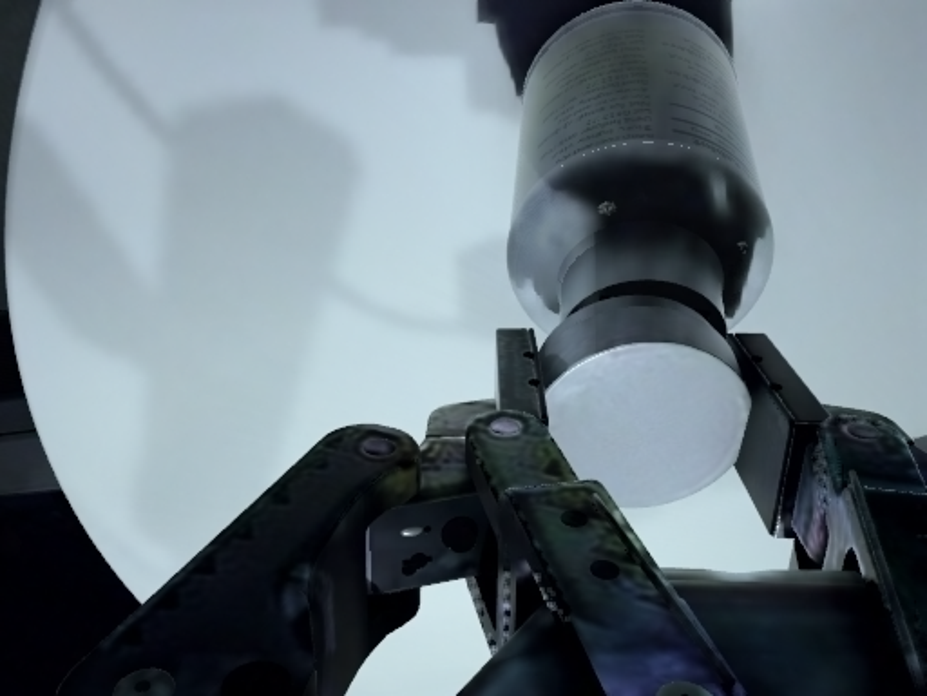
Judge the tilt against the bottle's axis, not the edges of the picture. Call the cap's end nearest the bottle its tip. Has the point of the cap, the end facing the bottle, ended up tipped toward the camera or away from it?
Away from it
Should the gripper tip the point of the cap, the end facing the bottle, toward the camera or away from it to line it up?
Toward the camera
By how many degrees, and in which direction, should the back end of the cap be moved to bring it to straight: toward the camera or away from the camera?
8°, away from the camera
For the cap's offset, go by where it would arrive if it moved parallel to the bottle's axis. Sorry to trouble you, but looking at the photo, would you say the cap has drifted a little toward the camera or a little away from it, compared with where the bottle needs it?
away
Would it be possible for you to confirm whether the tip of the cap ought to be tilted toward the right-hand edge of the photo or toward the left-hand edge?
It ought to be tilted toward the right-hand edge.
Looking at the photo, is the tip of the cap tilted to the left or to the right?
To the left.
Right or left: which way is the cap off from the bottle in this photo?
It's off to the left.
